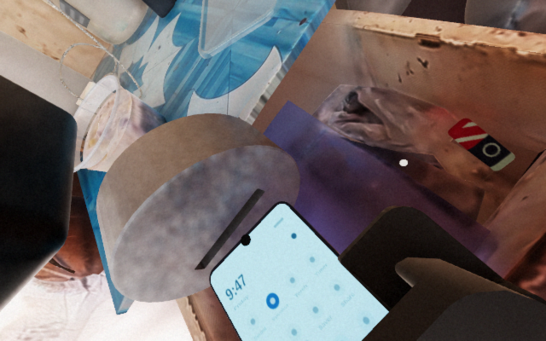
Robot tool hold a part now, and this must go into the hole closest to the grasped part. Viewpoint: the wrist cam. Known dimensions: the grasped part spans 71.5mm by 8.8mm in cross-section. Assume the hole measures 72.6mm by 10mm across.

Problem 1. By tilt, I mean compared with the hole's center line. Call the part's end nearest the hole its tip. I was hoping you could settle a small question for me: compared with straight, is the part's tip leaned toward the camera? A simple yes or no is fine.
Yes
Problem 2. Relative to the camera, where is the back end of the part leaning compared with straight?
Away from the camera
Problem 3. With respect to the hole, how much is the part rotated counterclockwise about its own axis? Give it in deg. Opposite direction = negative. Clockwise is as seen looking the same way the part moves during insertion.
-8
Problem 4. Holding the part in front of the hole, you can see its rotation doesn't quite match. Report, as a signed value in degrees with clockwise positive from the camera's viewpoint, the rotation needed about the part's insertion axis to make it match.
-8 degrees
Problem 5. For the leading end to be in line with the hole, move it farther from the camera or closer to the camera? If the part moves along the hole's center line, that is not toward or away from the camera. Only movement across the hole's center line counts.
farther
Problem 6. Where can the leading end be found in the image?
(245, 236)
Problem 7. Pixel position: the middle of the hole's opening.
(229, 230)
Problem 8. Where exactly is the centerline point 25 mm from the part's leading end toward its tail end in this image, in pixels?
(269, 267)
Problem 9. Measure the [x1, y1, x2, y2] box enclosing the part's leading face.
[207, 199, 281, 272]
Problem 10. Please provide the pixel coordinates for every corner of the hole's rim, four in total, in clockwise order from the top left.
(257, 188), (265, 191), (204, 269), (193, 270)
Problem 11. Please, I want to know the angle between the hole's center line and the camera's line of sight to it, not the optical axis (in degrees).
59
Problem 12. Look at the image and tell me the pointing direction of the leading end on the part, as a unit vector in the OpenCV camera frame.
[-0.62, -0.59, 0.51]
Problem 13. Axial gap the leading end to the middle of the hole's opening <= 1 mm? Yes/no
no
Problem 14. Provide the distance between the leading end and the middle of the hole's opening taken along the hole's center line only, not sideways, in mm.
12
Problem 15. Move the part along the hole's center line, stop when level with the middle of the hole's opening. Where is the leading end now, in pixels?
(236, 223)
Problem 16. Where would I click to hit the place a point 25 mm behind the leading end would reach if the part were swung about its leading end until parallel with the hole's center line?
(268, 267)
